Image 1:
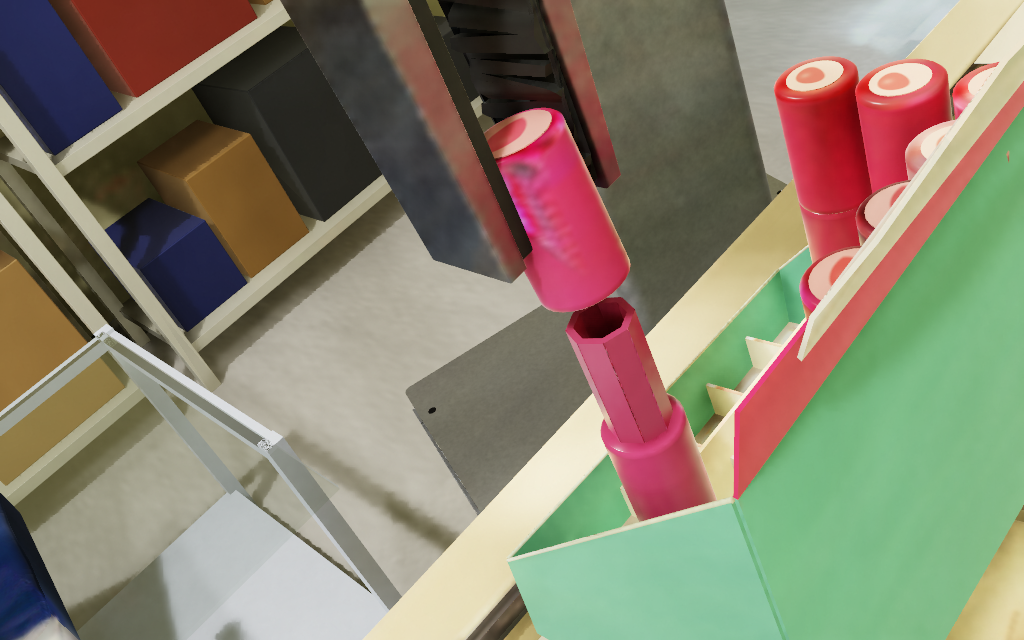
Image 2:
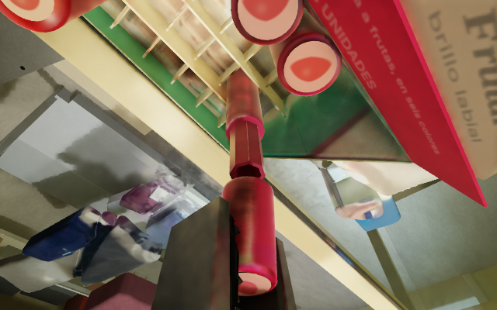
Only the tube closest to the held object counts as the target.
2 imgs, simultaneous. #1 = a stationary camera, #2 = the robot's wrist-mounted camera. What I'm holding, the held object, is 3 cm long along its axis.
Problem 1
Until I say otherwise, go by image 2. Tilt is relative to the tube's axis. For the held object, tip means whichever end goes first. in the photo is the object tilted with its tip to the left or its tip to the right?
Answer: right
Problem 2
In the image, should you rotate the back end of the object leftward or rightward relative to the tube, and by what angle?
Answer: Rightward, 4.6°
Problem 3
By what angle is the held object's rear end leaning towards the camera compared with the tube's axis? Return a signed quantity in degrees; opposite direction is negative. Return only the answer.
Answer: -3.7
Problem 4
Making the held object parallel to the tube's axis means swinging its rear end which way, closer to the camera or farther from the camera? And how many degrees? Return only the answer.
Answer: closer, 3.7 degrees
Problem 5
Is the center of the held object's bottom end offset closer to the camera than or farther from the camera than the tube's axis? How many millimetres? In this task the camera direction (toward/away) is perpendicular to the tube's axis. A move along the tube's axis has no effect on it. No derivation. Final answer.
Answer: closer, 0.2 mm
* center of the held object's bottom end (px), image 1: [585, 281]
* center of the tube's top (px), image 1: [599, 320]
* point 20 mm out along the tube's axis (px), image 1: [563, 232]
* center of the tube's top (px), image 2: [247, 174]
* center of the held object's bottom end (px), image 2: [248, 192]
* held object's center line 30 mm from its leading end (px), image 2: [244, 284]
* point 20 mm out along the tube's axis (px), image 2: [250, 219]
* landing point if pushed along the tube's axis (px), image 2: [247, 174]
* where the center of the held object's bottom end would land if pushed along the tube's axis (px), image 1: [600, 319]
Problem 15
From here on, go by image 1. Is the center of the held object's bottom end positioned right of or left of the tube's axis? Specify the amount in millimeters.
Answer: right, 0.2 mm
